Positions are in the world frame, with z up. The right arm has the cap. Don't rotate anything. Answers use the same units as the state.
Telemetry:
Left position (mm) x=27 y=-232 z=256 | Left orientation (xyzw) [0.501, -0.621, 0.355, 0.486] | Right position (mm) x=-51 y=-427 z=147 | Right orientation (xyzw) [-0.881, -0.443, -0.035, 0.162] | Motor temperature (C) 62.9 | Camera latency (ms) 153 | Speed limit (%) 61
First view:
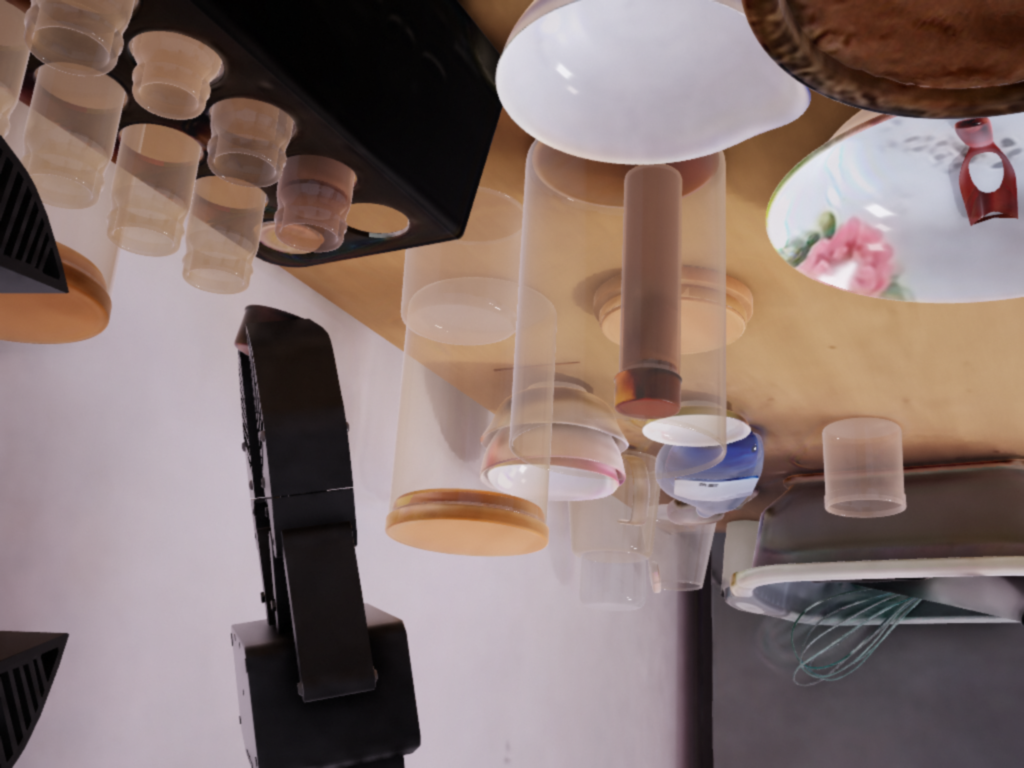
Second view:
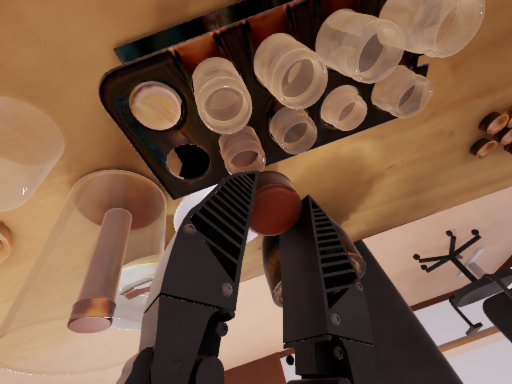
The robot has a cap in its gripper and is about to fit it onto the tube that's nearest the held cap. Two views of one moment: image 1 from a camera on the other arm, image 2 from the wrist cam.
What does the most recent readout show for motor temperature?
62.9 C
